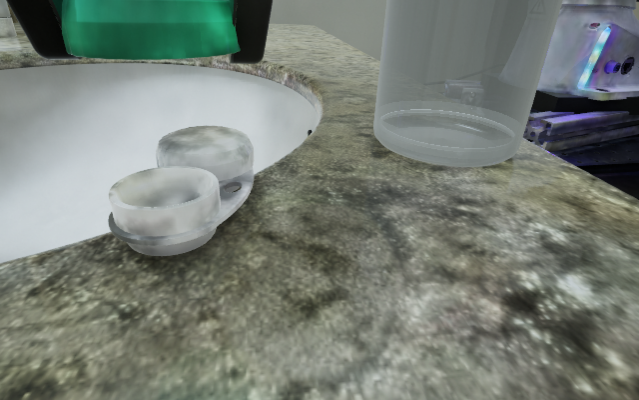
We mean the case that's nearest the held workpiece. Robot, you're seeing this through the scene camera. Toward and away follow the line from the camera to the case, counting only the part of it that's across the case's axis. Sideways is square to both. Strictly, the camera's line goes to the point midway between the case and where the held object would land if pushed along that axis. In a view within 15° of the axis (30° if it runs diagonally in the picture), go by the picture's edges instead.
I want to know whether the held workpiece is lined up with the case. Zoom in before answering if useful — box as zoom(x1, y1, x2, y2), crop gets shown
zoom(0, 0, 370, 370)
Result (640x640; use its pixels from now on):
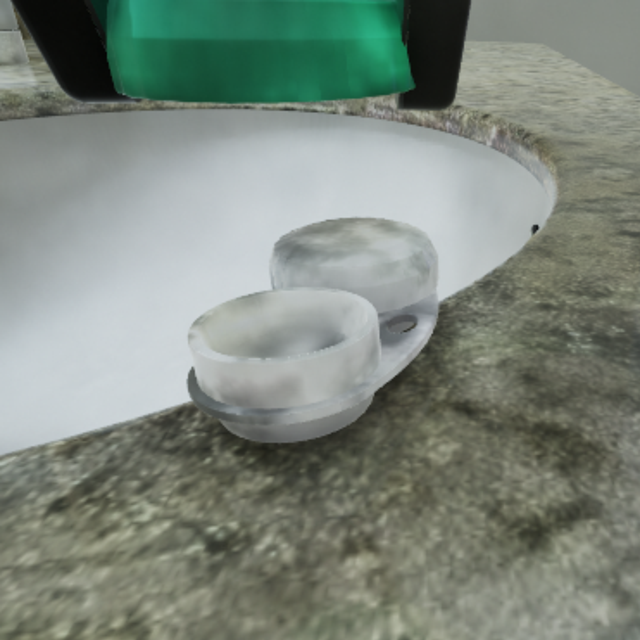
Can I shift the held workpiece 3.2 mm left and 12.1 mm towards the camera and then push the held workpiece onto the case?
No. That move goes the wrong way. Shift the held workpiece 3.2 mm left and 12.1 mm away from the camera. Then guide it straight on.
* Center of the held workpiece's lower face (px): (277, 87)
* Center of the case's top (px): (286, 320)
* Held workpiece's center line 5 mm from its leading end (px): (269, 39)
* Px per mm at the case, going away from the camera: 2.7
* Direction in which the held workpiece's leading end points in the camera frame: [-0.01, 0.90, 0.44]
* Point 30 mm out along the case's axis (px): (253, 113)
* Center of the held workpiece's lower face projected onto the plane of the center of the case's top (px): (314, 353)
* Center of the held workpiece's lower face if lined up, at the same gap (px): (247, 75)
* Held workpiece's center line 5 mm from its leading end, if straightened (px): (270, 39)
